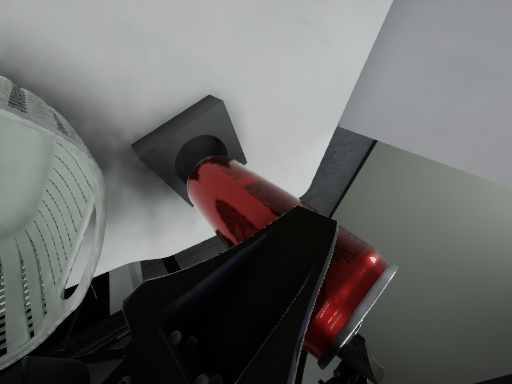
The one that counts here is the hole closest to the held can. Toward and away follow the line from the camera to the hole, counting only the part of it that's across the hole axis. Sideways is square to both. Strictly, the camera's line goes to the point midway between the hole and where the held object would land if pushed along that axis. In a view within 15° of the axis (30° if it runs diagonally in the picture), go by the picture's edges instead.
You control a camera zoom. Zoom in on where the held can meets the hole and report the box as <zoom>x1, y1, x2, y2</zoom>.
<zoom>120, 104, 400, 384</zoom>
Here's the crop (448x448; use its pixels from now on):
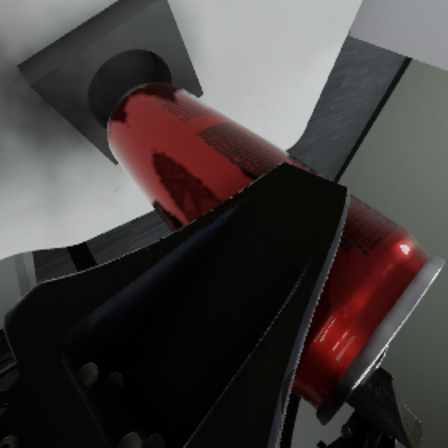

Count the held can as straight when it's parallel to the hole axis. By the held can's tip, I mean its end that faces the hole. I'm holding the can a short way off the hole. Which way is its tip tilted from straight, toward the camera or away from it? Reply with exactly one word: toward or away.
away

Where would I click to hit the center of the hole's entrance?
(133, 93)

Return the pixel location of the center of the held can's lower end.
(149, 122)

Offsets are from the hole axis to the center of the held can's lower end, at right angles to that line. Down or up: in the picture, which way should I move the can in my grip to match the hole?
up

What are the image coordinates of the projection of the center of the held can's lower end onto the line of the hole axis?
(155, 113)

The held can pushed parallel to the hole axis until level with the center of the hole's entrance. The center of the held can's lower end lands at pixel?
(128, 102)
